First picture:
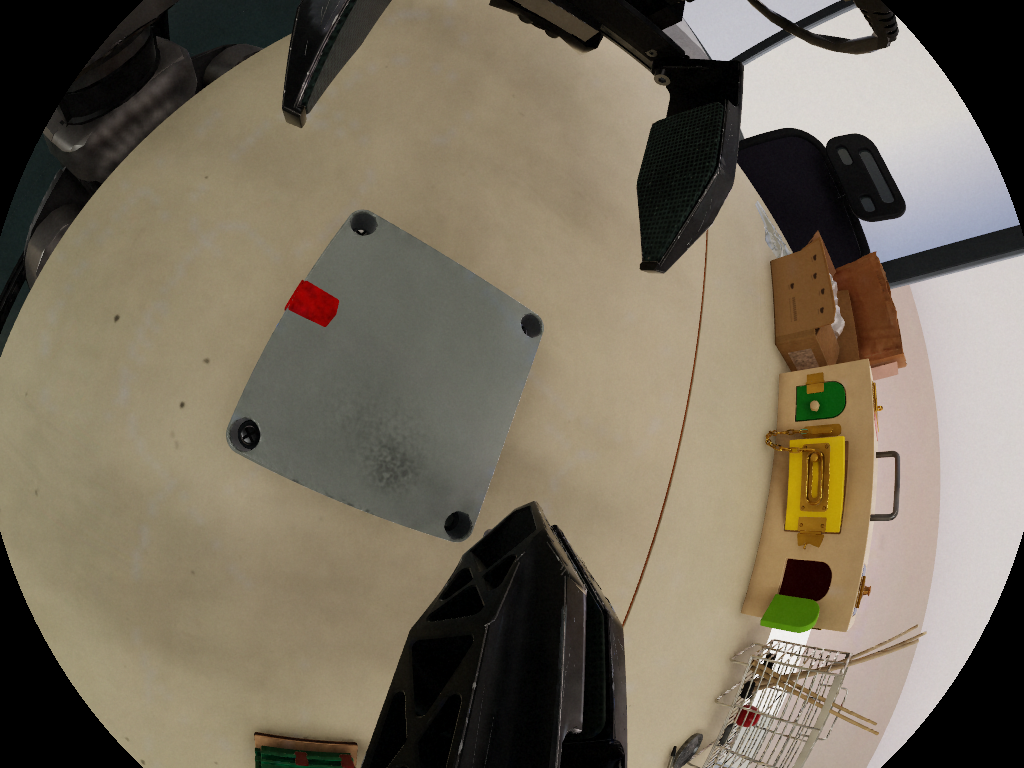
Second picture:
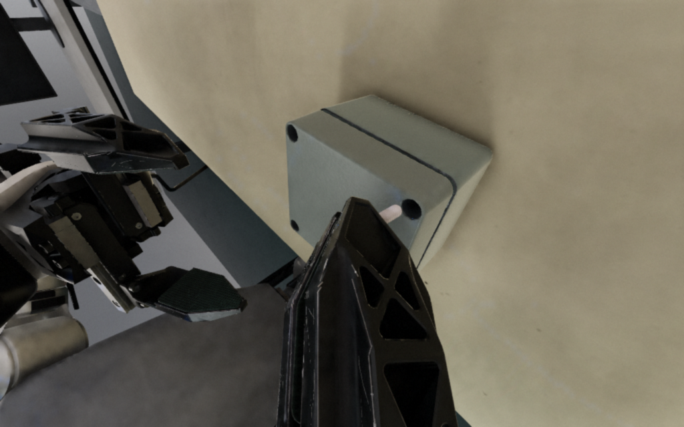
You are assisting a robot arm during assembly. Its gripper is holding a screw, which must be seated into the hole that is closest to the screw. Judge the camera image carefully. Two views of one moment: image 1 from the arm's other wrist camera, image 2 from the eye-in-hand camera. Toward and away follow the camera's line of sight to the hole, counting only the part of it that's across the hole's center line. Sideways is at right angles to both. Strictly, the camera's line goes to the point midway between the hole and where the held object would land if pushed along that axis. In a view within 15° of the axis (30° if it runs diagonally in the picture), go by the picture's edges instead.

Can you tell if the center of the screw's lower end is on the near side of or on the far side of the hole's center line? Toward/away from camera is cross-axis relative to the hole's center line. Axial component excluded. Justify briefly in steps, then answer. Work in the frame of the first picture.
The first picture: leading end at (488, 535), hole at (458, 525)
The second picture: leading end at (397, 209), hole at (410, 209)
Let g be the gap along the axis, d the offset away from the first picture's camera, and s the offset downward in the first picture
s ≈ -1.4 mm
In the first picture it looks 8.5 mm out along the axis: 0.43 g + 0.9 d + 0.01 s = 8.5
In the second picture it looks 3.1 mm out along the axis: 0.69 g - 0.7 d - 0.18 s = 3.1
Solving: g = 9.2 mm, d = 5.0 mm
So: far side
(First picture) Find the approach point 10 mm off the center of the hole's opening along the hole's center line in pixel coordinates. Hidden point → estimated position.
(472, 533)
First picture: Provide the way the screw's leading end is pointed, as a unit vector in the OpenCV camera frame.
[-0.56, 0.18, 0.81]
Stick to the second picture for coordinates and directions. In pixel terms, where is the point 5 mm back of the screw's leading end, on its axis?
(387, 215)
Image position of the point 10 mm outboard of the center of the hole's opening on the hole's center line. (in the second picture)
(394, 222)
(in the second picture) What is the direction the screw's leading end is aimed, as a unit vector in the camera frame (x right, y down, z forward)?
[0.74, -0.38, 0.55]
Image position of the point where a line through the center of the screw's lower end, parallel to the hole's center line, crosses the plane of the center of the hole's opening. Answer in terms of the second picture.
(413, 197)
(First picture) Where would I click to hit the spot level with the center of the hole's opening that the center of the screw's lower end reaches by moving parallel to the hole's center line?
(474, 528)
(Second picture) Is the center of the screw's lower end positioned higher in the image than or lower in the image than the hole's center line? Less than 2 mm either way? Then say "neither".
higher
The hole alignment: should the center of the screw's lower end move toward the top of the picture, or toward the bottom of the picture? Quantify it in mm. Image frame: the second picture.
down, 2.7 mm
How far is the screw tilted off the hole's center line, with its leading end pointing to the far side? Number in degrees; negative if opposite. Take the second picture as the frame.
0
